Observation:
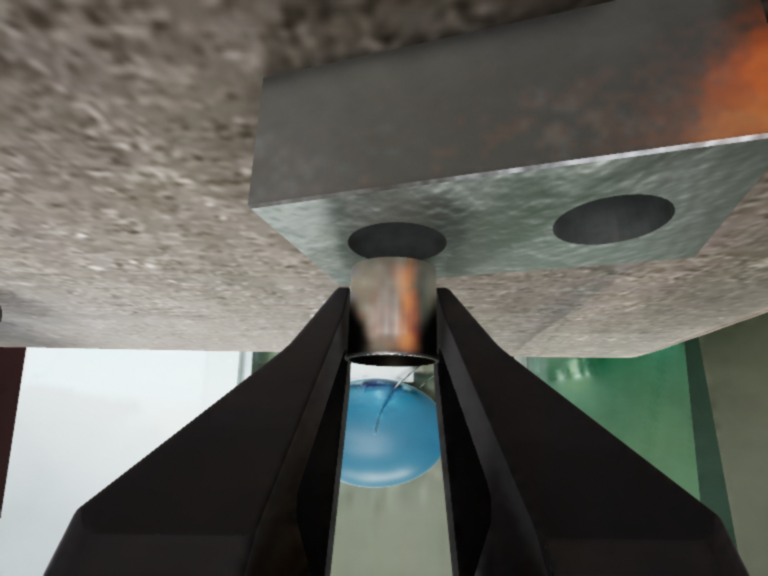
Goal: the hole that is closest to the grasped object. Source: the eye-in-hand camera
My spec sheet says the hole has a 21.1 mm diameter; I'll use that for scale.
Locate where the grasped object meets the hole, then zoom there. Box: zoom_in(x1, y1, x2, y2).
zoom_in(280, 160, 510, 390)
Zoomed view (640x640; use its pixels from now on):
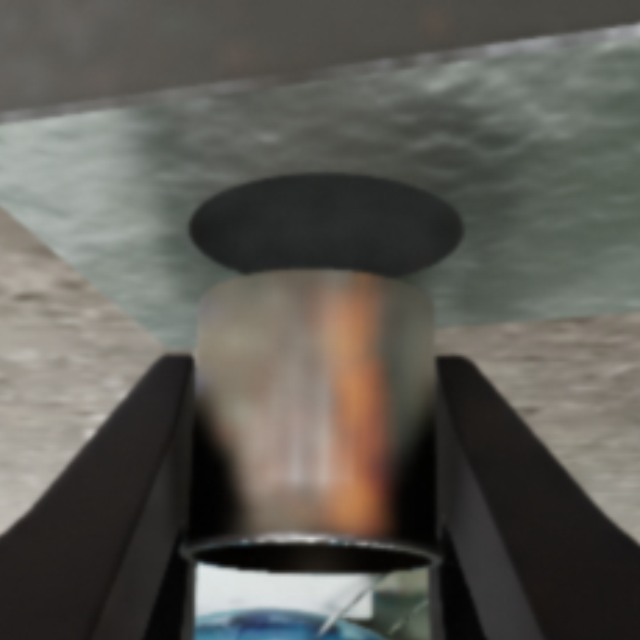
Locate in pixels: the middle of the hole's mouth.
(325, 234)
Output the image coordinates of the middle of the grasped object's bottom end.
(316, 307)
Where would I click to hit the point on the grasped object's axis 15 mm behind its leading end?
(313, 490)
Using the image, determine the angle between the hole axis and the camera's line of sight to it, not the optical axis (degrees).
66°
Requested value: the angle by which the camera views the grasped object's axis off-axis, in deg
72°
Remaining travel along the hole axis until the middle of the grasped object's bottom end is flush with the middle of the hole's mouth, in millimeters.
3.3 mm
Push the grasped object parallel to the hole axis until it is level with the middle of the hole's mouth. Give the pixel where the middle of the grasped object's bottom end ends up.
(317, 269)
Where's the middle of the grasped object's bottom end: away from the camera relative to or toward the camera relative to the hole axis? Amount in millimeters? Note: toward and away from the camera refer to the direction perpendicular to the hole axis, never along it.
away, 7.1 mm
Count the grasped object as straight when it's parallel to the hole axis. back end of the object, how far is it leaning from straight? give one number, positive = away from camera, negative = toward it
+3°
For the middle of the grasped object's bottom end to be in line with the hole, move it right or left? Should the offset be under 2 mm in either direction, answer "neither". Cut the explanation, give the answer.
neither
